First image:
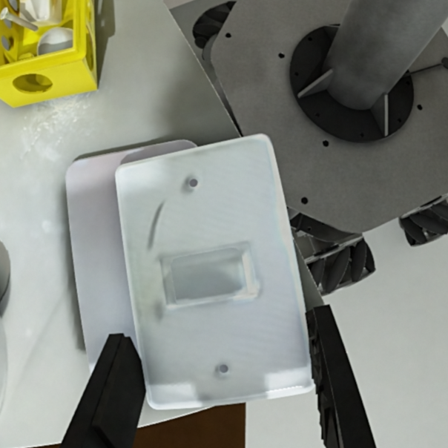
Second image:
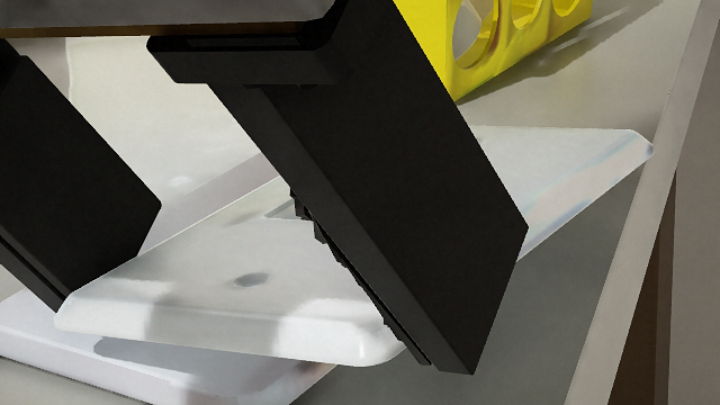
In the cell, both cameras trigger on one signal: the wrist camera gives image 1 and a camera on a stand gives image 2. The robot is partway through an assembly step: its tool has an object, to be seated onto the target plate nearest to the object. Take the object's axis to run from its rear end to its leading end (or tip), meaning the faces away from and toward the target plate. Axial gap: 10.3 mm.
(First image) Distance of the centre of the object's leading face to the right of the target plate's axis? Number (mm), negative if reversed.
+30.5
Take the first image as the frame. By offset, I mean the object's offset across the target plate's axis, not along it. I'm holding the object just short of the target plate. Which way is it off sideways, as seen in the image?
Right.
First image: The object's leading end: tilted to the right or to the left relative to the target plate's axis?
Right
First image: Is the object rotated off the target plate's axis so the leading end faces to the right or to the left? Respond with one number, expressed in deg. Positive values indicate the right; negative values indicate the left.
+8
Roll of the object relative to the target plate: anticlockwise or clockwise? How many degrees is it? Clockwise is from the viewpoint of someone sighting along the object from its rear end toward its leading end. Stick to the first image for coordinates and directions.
0°
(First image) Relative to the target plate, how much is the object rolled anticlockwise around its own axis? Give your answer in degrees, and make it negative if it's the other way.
0
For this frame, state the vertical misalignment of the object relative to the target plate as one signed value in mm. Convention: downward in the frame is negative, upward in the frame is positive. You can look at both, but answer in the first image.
-3.1 mm
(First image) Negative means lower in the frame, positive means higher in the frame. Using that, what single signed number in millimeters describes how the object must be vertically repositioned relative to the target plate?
+3.1 mm
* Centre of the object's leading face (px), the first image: (210, 275)
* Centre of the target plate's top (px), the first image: (143, 268)
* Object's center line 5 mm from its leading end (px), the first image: (208, 275)
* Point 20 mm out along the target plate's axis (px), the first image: (133, 267)
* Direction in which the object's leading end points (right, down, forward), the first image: [0.24, 0.24, 0.94]
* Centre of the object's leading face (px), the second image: (375, 235)
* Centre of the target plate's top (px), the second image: (276, 239)
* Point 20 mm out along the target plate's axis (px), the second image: (270, 150)
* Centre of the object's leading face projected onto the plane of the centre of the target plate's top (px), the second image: (378, 282)
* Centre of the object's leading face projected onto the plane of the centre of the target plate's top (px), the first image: (211, 275)
